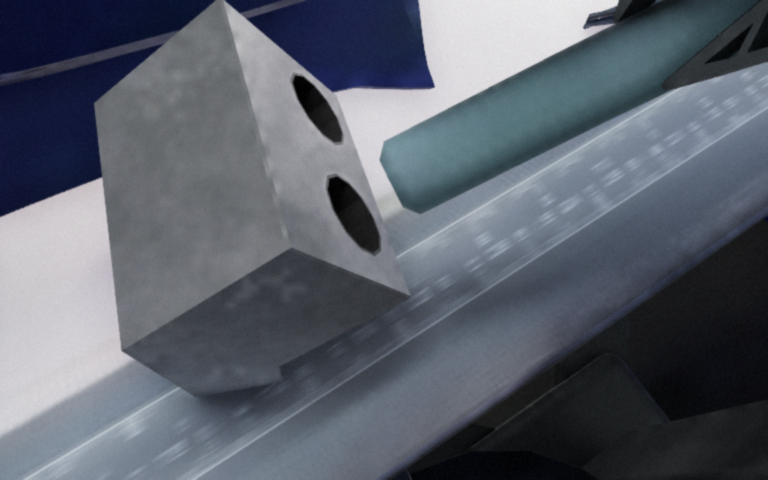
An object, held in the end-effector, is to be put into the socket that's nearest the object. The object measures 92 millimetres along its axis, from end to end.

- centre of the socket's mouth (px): (354, 214)
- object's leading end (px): (390, 183)
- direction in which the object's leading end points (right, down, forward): [-0.90, 0.44, 0.07]
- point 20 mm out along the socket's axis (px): (428, 169)
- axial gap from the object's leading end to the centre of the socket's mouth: 12 mm
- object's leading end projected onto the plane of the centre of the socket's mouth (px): (347, 210)
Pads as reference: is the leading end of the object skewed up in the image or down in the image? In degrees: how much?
up, 1.6°
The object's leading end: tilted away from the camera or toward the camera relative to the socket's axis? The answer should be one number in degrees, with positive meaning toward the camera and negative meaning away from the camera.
14.9
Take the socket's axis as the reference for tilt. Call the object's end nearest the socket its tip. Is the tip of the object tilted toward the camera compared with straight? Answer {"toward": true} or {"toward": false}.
{"toward": true}
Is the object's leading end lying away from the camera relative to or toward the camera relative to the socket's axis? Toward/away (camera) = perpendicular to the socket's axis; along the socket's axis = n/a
toward
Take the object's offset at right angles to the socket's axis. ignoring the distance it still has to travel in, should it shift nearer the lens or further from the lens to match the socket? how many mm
further from the lens, 3 mm
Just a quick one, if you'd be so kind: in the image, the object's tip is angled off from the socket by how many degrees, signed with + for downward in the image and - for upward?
-5.0°
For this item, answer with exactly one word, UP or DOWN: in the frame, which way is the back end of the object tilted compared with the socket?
DOWN
